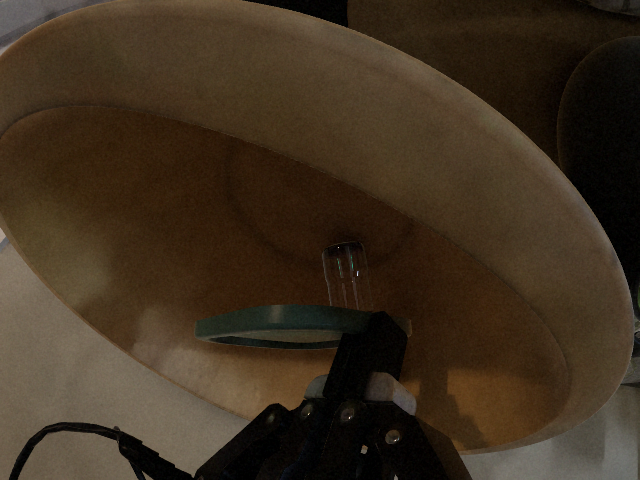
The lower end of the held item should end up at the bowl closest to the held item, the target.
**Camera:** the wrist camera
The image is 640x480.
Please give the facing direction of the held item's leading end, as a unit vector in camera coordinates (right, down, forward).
[-0.02, -0.91, 0.41]
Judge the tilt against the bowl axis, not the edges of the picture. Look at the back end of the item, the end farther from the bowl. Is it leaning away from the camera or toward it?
Away
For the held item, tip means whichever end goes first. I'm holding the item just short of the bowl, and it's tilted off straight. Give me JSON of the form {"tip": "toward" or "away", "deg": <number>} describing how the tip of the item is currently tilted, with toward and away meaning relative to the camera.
{"tip": "toward", "deg": 14}
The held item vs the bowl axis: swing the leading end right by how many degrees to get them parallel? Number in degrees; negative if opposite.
21
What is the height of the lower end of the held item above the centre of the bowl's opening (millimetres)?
21.5
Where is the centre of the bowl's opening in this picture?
[274, 292]
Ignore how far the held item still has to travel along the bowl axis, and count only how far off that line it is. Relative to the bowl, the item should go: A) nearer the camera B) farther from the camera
B
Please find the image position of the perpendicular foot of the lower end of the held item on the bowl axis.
[260, 323]
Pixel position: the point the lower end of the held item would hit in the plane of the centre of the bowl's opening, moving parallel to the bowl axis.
[314, 292]
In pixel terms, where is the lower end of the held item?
[301, 327]
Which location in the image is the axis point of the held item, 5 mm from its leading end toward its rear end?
[301, 337]
